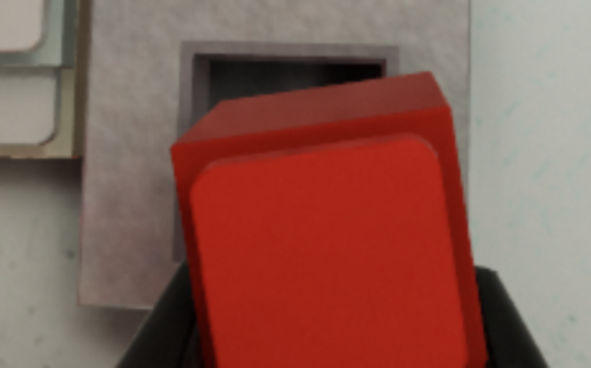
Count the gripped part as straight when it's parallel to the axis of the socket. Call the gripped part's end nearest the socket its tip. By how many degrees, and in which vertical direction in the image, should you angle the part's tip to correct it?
8.2° down
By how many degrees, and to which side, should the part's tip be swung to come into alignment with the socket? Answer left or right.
1.6 degrees, left
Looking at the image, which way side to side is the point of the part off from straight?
Right
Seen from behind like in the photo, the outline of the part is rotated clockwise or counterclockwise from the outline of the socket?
counterclockwise
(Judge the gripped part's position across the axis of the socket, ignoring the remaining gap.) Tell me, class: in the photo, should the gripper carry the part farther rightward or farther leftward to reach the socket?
It should carry it farther leftward.
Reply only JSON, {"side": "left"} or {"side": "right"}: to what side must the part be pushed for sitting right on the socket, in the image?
{"side": "left"}
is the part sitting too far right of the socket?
yes
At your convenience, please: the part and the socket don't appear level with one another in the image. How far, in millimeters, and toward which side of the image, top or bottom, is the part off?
Toward the bottom, 4.9 mm
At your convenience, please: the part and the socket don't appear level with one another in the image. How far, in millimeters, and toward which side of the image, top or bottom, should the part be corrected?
Toward the top, 4.9 mm
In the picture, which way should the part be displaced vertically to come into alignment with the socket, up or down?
Up
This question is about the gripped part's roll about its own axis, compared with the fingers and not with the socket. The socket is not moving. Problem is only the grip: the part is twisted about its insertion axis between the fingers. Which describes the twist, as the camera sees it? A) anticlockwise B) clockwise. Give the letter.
A
